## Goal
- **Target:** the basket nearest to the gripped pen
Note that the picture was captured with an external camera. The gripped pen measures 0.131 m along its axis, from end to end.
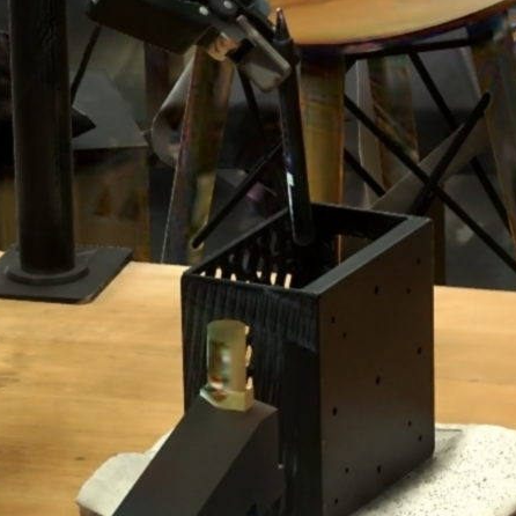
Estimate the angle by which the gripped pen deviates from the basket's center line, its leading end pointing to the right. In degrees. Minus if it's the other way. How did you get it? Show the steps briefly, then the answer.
Leading end at (304,241)
50 mm back along its center line: (295,154)
If it were straight, that would be at (302,149)
The difference has a component of 7.4 px to the left
At about 1.95 px/mm, that's 7.4 / 1.95 = 3.8 mm
Its top leans asin(3.8 / 50) = 4° that way, so its leading end points to the right
Answer: 4

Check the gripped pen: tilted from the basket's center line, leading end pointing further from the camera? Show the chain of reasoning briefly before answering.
Leading end at (304,241)
50 mm back along its center line: (295,154)
If it were straight, that would be at (302,149)
The difference has a component of 4.2 px nearer to the camera
At about 0.6 px/mm, that's 4.2 / 0.6 = 7.0 mm
Its top leans asin(7.0 / 50) = 8° that way, so its leading end points further from the camera
Answer: yes

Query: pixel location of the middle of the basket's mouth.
(302,245)

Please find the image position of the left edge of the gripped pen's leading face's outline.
(293,242)

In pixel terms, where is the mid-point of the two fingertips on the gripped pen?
(284,75)

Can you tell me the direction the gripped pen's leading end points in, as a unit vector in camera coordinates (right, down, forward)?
[0.09, 0.87, 0.48]

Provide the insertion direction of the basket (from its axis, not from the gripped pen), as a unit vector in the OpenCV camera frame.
[0.01, 0.94, 0.35]

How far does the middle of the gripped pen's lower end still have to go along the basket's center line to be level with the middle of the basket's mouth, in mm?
1.1 mm

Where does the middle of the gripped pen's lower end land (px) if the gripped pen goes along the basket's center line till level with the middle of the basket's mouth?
(304,243)
